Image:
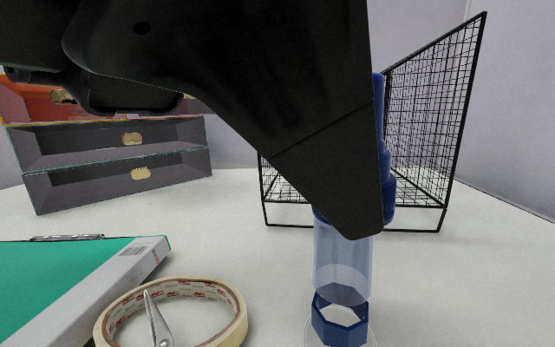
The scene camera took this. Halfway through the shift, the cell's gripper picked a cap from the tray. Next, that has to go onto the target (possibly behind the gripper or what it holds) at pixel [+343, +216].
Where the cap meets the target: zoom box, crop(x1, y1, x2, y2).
crop(290, 140, 410, 260)
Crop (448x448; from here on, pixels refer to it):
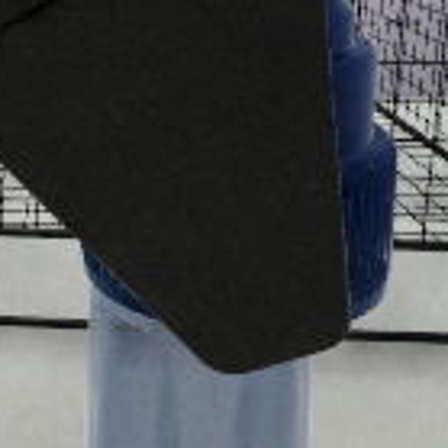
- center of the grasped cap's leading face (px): [226, 264]
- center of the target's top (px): [198, 284]
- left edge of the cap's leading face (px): [85, 254]
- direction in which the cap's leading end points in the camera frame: [0.07, 0.96, 0.26]

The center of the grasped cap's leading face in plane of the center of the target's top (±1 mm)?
yes
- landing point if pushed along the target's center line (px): [226, 273]

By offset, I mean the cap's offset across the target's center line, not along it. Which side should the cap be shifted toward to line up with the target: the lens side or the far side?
the lens side

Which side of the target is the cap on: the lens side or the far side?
the far side

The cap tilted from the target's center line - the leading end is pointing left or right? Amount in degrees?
right, 1 deg
